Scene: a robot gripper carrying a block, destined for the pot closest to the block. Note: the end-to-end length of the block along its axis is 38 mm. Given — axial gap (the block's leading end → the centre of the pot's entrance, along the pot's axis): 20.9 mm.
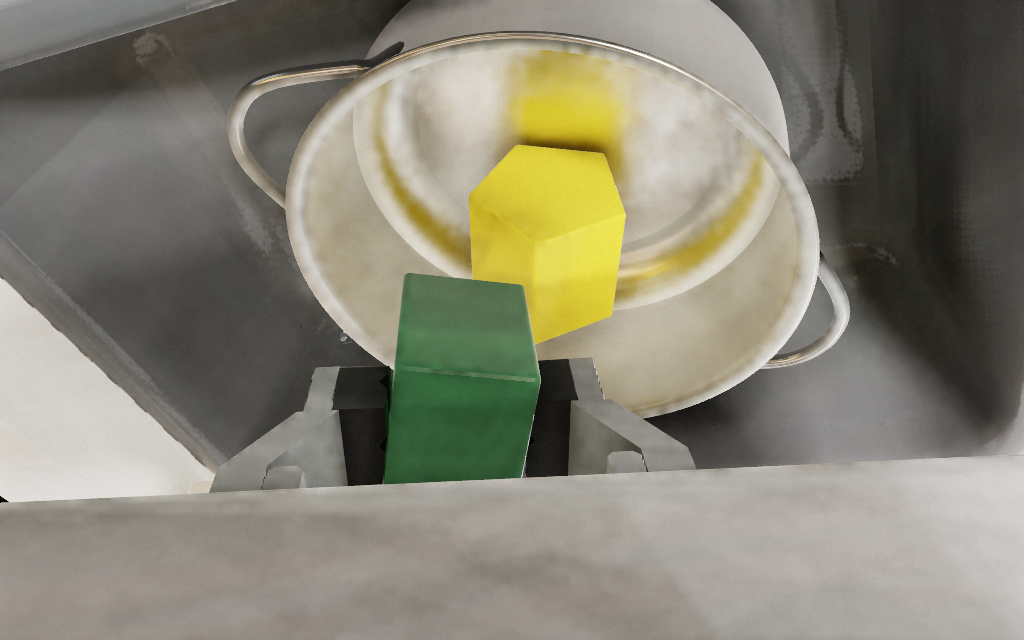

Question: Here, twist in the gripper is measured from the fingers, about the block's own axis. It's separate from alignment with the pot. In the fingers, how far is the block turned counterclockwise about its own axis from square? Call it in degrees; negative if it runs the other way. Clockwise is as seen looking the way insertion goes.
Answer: -8.7
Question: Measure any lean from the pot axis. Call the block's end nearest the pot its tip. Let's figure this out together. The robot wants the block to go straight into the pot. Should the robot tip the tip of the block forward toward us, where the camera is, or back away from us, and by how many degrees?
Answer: Forward toward us, 22.3 degrees.
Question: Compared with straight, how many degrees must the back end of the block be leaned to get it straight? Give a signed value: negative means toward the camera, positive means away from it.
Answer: +22.3°
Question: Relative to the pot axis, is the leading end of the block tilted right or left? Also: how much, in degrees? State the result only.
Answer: 9.1 deg left
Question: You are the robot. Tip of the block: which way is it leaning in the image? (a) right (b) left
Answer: b
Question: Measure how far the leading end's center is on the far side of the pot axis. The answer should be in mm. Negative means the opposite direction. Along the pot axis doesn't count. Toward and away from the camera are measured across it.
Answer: 8.9
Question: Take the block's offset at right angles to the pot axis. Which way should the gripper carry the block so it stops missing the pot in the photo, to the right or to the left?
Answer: It should carry it to the right.
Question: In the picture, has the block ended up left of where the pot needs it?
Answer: Yes
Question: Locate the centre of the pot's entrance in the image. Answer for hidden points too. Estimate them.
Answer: (542, 273)
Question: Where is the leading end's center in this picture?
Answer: (455, 350)
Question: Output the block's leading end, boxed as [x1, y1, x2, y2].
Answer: [389, 270, 525, 423]
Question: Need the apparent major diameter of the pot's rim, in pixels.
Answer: 507
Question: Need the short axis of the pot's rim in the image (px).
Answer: 360
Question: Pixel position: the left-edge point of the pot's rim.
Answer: (299, 217)
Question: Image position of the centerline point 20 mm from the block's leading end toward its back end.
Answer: (455, 401)
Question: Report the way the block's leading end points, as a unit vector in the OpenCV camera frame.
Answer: [-0.07, -0.48, 0.87]
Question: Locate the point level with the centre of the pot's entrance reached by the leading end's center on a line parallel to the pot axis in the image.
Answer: (472, 284)
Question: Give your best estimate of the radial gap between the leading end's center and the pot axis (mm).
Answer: 17.7
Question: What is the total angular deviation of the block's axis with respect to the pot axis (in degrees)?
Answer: 24.0
